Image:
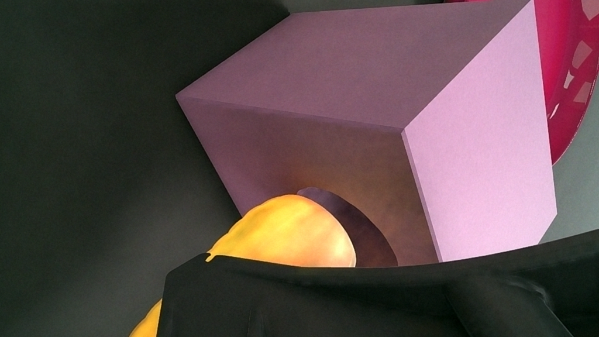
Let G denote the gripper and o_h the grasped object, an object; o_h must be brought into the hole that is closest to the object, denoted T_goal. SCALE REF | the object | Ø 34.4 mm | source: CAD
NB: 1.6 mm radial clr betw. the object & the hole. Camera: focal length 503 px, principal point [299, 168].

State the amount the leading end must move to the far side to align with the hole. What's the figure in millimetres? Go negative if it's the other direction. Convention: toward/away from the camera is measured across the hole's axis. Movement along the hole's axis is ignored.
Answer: 8

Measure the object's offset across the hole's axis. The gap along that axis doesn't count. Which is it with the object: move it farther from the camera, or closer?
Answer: Move it farther from the camera, 8 mm.

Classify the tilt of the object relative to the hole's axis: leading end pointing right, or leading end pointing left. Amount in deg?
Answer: Right, 1°

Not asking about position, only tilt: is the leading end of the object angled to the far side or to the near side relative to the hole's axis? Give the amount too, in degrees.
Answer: Near side, 13°
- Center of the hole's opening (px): [343, 238]
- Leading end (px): [331, 217]
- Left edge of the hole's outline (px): [296, 193]
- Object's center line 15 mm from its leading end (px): [292, 256]
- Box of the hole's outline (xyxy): [294, 187, 398, 285]
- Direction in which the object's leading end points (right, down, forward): [0.69, -0.67, 0.26]
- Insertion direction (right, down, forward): [0.65, -0.60, 0.46]
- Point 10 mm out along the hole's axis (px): [321, 261]
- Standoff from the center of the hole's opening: 2 mm
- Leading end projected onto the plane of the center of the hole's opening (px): [335, 212]
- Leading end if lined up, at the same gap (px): [339, 242]
